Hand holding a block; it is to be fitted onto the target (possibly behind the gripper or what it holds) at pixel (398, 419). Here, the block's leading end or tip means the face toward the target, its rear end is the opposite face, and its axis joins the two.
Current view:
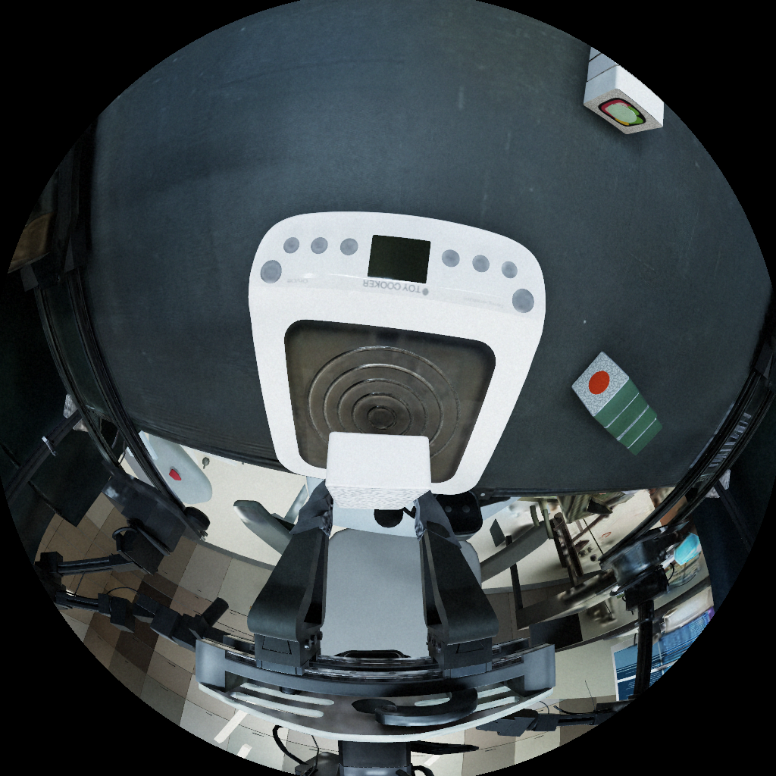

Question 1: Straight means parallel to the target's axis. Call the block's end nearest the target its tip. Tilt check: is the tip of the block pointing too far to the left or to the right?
left
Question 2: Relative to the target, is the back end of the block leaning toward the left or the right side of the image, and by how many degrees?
Toward the right side, 6.6 degrees
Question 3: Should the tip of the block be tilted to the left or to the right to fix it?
The tip should be tilted to the right.
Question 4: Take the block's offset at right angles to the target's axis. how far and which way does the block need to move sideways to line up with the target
10.5 mm right
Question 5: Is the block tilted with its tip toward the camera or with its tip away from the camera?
It's tilted 25.2° with its tip toward the camera.
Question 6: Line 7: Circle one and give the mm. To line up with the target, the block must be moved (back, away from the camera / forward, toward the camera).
Back, away from the camera, 2.9 mm
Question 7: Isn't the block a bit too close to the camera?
Yes
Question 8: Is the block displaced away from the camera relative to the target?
No
